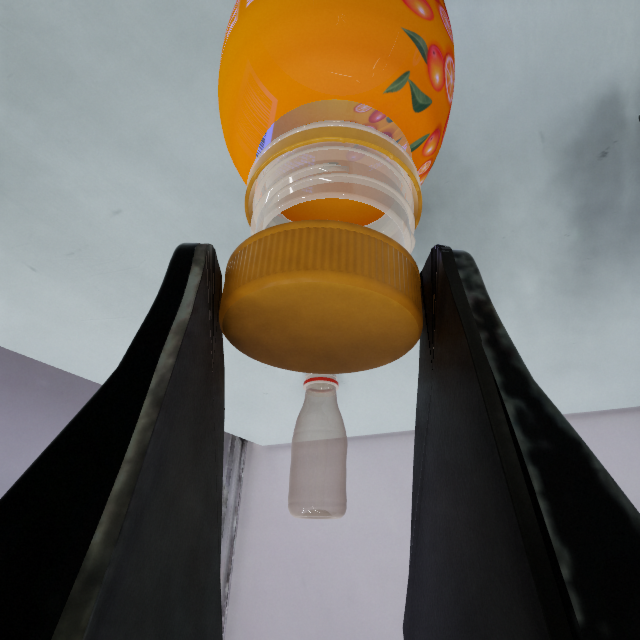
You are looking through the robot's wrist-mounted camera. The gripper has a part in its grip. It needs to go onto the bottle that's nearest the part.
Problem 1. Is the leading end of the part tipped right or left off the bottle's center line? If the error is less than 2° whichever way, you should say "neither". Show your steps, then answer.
Leading end at (322, 287)
10 mm back along its center line: (320, 329)
If it were straight, that would be at (321, 329)
The difference has a component of 0.9 px left
At about 5.1 px/mm, that's 0.9 / 5.1 = 0.2 mm
Its back end leans asin(0.2 / 10) = 1° that way, so its leading end points right
Answer: neither
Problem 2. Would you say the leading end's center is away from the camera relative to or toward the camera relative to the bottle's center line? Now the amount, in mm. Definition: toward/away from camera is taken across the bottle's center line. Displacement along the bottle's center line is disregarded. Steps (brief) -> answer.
Leading end at (322, 287), bottle at (332, 254)
Gap along the axis ≈ 7.1 mm
Pushed straight on, it lands at (323, 260)
Its miss has a component of 6.3 px away from the camera
Scale that way ≈ 3.0 px/mm
Offset = 6.3 / 3.0 = 2.1 mm
Answer: away, 2.1 mm
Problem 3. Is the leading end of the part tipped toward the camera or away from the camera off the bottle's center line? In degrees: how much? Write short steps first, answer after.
If it were straight, the part would be seen about 55° from end-on
It's seen about 55° from end-on
Its back end leans 55 - 55 = 0°
Answer: 0°
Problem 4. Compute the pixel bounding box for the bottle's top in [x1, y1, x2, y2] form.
[253, 193, 411, 298]
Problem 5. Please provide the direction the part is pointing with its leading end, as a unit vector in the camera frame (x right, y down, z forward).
[0.04, -0.87, 0.50]
